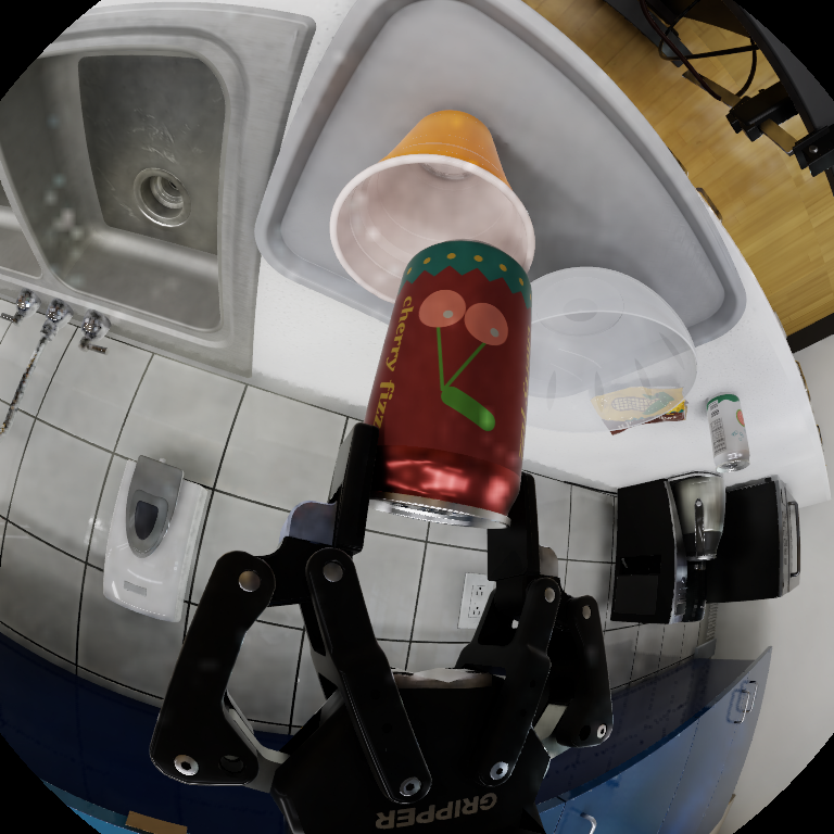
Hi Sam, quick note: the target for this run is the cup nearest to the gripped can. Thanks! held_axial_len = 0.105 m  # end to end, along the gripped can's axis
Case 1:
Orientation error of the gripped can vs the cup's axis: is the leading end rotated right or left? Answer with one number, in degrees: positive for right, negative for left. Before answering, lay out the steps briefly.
Leading end at [468, 276]
50 mm back along its center line: [454, 371]
If it were straight, that would be at [459, 368]
The difference has a component of 3.9 px left
At about 2.64 px/mm, that's 3.9 / 2.64 = 1.5 mm
Its rear end leans asin(1.5 / 50) = 2° that way, so its leading end points right
So: 2
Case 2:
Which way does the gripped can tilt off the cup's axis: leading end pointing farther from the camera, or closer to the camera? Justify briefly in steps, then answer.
If it were straight, the gripped can would be seen about 44° from end-on
It's seen about 47° from end-on
Its rear end leans 47 - 44 = 3° farther from the camera, so its leading end points closer to the camera
So: closer
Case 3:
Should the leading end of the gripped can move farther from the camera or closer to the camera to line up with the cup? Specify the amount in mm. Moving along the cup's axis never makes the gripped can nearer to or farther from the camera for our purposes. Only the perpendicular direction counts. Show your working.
Leading end at [468, 276], cup at [429, 248]
Gap along the axis ≈ 4.3 mm
Pushed straight in, it lands at [469, 269]
Its miss has a component of 15.4 px farther from the camera
Scale that way ≈ 1.62 px/mm
Offset = 15.4 / 1.62 = 9.5 mm
So: 9.5 mm closer
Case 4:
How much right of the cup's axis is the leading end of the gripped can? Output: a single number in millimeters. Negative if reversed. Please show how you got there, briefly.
Leading end at [468, 276], cup at [429, 248]
Gap along the axis ≈ 4.3 mm
Pushed straight in, it lands at [469, 269]
Its miss has a component of 42.6 px right
Scale that way ≈ 2.23 px/mm
Offset = 42.6 / 2.23 = 19.1 mm
So: 19.1
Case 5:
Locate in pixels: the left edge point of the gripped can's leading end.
[417, 267]
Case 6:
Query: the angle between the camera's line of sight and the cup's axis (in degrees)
40
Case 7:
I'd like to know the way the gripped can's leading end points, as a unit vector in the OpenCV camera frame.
[0.18, -0.92, 0.34]
